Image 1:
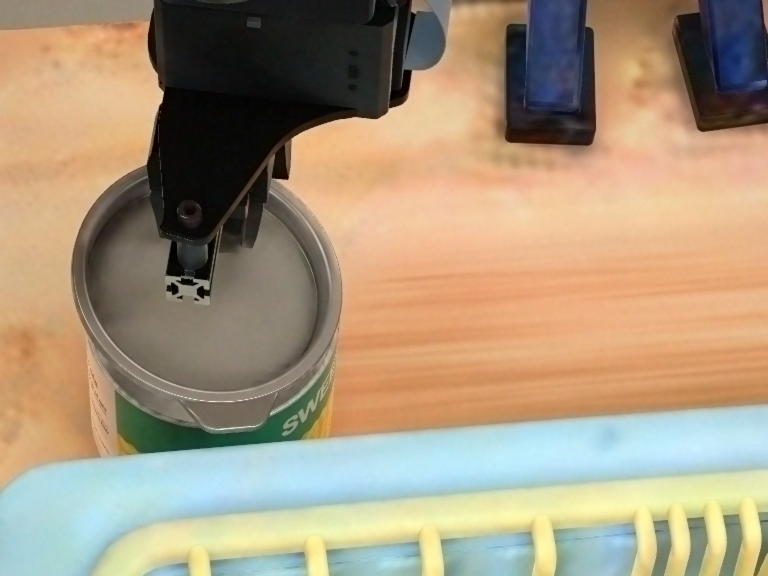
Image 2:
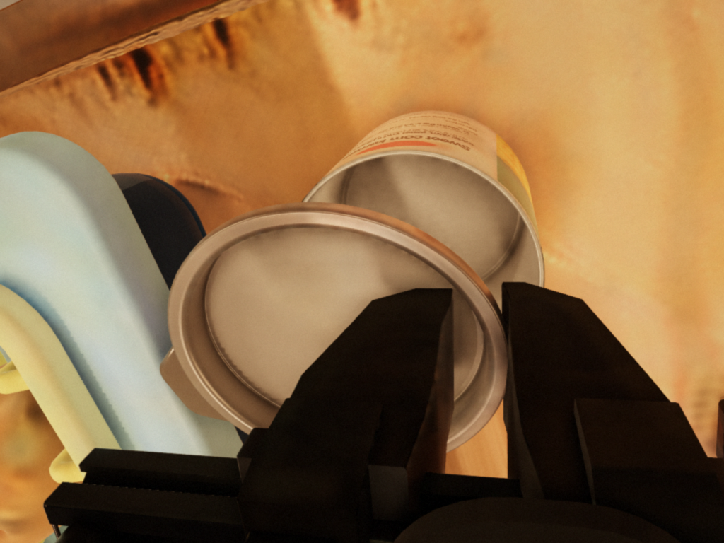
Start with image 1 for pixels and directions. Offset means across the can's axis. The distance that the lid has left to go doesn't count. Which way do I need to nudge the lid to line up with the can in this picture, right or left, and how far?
Right, 2.6 mm
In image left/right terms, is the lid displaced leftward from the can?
Yes
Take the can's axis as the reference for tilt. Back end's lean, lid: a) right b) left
a
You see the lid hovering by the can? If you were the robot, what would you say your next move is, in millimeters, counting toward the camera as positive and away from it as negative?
-9.0 mm
